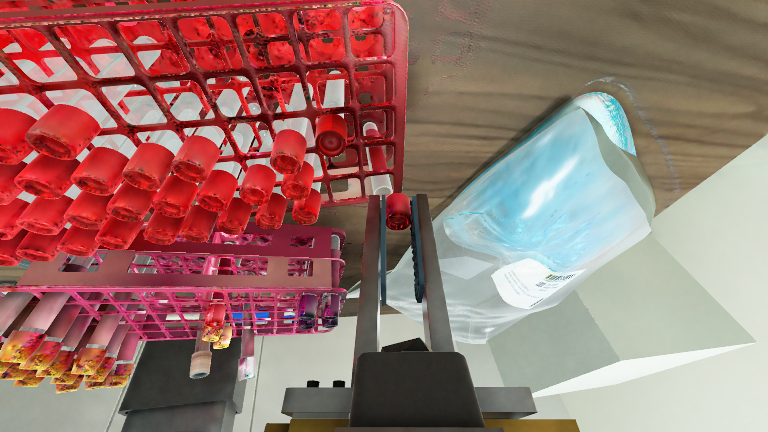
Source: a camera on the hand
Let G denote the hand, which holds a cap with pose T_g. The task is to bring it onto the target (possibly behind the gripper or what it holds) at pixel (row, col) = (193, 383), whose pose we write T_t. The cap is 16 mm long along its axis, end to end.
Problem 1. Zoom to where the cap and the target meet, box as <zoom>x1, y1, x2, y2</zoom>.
<zoom>340, 160, 440, 260</zoom>
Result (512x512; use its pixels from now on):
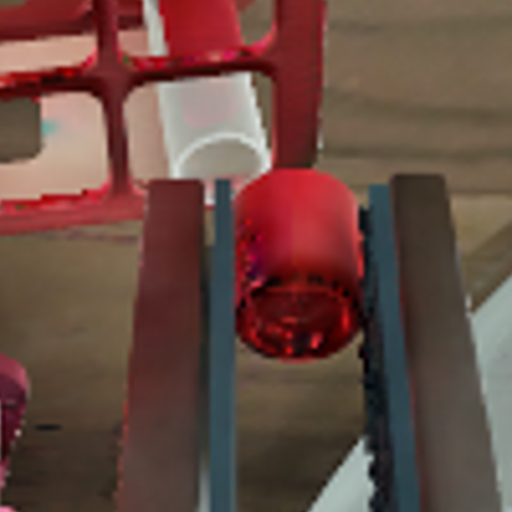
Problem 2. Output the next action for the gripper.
Tilt the cap's back end 8.5° to the right, pivoting on its leading end. Move the cap 6.9 mm to the left and 3.7 mm nearer to the camera. Then guide it straight on.
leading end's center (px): [294, 212]
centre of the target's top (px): [221, 170]
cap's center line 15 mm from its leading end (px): [298, 314]
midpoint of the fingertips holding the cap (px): [295, 241]
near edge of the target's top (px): [212, 134]
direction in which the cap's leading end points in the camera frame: [0.00, -0.75, 0.66]
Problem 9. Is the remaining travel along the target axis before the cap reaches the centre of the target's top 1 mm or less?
no
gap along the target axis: 5.5 mm
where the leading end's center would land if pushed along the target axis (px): [285, 179]
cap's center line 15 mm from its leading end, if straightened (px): [319, 313]
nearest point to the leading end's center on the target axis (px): [228, 204]
